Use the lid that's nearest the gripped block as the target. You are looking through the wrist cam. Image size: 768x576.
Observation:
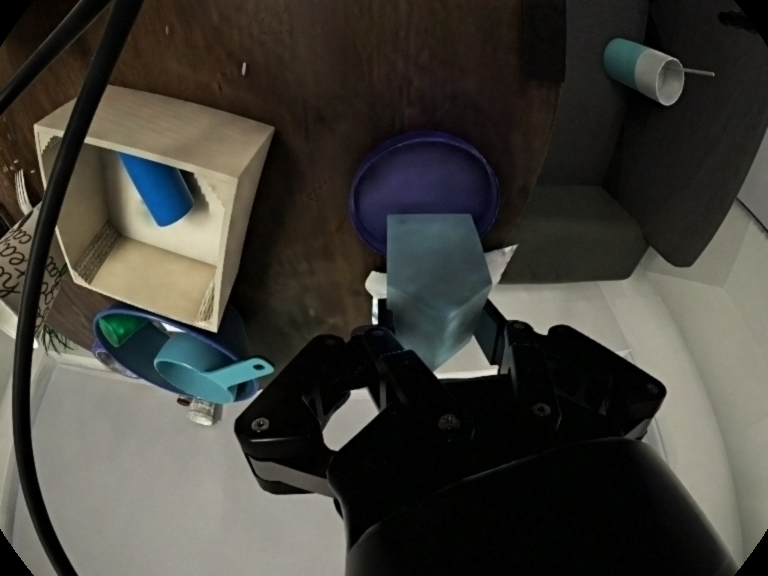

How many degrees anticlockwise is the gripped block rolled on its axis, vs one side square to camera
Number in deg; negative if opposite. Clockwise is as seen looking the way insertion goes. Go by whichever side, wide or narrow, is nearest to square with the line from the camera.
-12.7
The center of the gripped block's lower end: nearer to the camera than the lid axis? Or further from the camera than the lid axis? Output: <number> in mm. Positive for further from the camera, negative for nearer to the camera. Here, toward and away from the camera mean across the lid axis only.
17.7
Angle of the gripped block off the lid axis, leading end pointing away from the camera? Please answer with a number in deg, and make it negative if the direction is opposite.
-0.2
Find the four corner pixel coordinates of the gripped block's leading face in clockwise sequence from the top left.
[386, 213], [470, 213], [457, 273], [386, 274]
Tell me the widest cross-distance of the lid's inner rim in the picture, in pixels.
146
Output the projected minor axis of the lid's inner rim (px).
119
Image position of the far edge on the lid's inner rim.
[436, 260]
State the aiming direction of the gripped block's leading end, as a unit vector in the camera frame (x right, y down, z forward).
[-0.03, -0.76, 0.65]
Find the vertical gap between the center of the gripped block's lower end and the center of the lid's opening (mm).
12.8
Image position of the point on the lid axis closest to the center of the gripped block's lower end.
[429, 222]
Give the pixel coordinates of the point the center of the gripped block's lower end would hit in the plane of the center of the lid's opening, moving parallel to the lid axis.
[423, 232]
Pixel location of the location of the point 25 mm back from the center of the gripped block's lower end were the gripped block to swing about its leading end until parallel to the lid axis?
[431, 275]
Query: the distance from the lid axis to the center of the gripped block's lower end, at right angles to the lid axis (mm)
18.3
